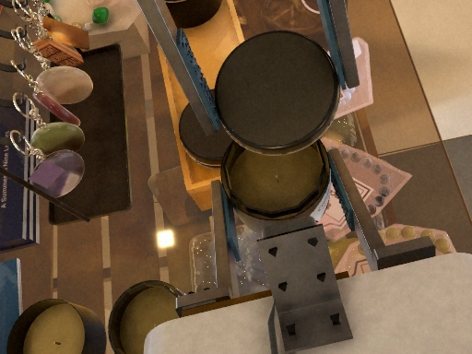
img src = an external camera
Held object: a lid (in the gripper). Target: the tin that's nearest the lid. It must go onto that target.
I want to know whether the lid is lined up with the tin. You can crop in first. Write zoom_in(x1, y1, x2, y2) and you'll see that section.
zoom_in(120, 0, 370, 250)
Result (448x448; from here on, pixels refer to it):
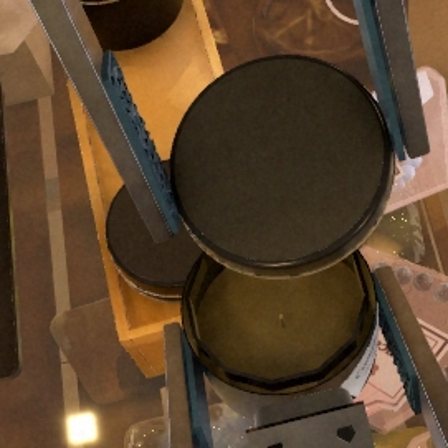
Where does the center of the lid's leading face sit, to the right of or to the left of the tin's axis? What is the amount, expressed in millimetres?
10.7 mm right
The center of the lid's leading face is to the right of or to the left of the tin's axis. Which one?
right
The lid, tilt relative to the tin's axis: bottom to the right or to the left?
right
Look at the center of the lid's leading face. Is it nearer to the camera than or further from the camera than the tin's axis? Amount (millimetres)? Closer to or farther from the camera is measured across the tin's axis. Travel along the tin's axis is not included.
26.4 mm further
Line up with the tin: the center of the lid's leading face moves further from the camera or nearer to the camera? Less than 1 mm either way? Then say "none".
nearer
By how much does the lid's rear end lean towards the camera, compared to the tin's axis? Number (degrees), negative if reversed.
12
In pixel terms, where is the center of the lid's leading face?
(281, 170)
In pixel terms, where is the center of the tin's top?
(274, 296)
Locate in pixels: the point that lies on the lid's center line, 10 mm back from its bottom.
(276, 158)
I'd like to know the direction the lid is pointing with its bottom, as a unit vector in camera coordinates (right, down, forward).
[0.23, 0.17, 0.96]
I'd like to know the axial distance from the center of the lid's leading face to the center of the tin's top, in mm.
30.0
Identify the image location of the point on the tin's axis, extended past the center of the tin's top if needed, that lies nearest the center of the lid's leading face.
(263, 254)
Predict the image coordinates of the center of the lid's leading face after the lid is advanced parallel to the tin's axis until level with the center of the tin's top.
(290, 218)
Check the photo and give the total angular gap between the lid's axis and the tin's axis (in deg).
13
